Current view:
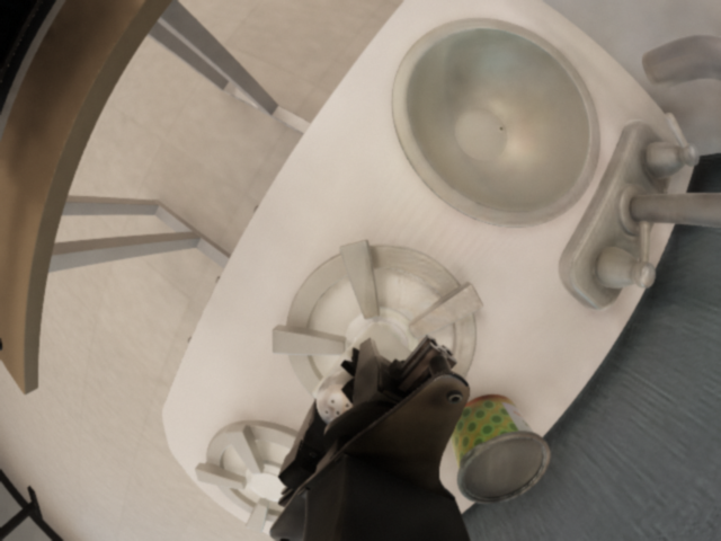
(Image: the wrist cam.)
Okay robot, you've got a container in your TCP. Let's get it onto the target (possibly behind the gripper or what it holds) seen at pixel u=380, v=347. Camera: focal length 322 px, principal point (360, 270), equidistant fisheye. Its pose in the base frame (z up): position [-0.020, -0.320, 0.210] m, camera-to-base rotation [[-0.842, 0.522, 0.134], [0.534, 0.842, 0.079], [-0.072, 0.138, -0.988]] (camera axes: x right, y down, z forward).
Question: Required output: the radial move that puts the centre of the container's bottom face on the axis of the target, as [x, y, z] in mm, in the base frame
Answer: [-1.8, -1.6, 0.0]
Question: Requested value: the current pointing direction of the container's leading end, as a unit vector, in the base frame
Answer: [-0.11, 0.21, -0.97]
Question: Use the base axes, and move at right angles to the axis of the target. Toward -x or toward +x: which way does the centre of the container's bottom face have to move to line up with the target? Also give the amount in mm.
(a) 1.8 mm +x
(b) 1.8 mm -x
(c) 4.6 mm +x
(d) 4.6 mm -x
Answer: b
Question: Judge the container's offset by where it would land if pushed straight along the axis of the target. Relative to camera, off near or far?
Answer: Far
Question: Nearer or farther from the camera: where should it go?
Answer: nearer
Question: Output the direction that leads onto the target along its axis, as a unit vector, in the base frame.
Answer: [0.00, 0.00, -1.00]
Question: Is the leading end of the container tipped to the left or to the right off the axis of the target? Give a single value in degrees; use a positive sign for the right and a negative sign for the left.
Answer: 12
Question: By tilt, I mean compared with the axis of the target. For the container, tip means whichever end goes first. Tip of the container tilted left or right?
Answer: Right
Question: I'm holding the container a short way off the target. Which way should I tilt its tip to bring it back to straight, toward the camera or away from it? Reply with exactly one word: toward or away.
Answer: toward
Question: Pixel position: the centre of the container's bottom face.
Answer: (379, 359)
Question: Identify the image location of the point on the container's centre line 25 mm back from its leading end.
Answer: (368, 372)
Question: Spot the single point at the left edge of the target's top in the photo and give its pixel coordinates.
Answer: (352, 346)
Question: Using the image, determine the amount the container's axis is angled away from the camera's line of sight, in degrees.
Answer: 21
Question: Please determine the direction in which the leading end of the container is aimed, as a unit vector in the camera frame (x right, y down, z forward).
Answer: [0.28, -0.02, 0.96]
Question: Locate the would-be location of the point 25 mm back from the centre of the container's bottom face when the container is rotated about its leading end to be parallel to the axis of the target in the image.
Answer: (378, 378)
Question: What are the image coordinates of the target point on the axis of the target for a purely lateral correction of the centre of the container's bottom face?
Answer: (380, 356)
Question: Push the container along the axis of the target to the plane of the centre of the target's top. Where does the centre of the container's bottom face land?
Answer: (379, 350)
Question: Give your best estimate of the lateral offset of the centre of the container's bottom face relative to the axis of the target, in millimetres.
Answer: 2.4
